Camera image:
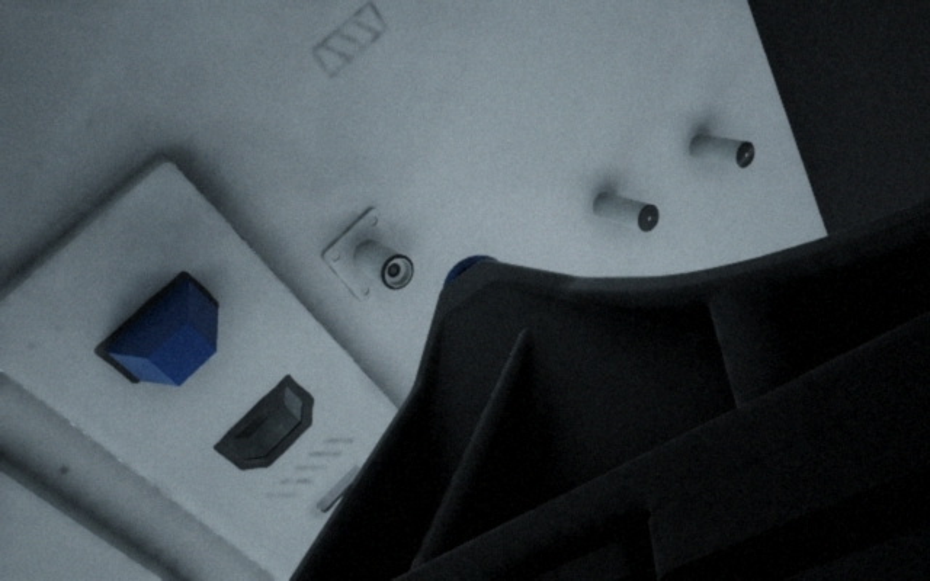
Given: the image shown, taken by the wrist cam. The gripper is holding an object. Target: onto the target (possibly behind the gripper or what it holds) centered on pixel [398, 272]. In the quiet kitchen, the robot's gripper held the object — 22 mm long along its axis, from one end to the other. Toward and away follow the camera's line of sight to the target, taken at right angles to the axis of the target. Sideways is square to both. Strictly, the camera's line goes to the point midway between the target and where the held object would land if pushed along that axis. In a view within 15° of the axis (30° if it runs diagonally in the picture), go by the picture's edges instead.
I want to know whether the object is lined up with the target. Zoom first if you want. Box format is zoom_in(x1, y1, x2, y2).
zoom_in(350, 170, 550, 370)
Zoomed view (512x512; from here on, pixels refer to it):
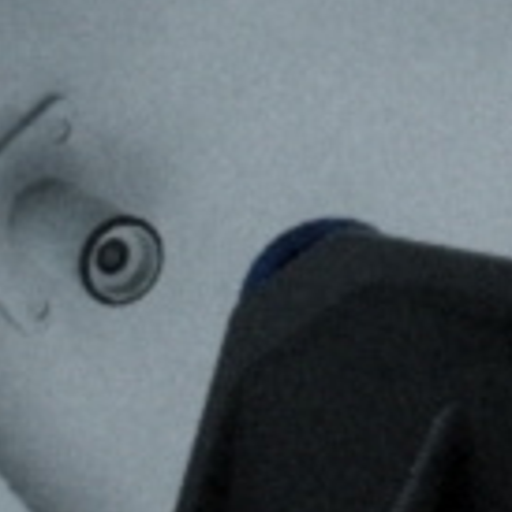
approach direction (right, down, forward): [-0.53, -0.28, 0.80]
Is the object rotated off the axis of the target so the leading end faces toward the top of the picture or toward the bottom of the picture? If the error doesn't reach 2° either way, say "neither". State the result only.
up
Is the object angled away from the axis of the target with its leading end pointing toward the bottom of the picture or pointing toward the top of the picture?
up
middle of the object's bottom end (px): (322, 299)
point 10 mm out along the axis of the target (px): (178, 293)
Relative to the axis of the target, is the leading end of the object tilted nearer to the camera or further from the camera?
further
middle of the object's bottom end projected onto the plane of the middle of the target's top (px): (148, 211)
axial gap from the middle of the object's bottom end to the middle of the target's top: 28.5 mm
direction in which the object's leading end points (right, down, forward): [-0.30, -0.38, 0.87]
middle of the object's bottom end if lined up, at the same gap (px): (294, 357)
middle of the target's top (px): (124, 262)
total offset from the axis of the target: 5.1 mm
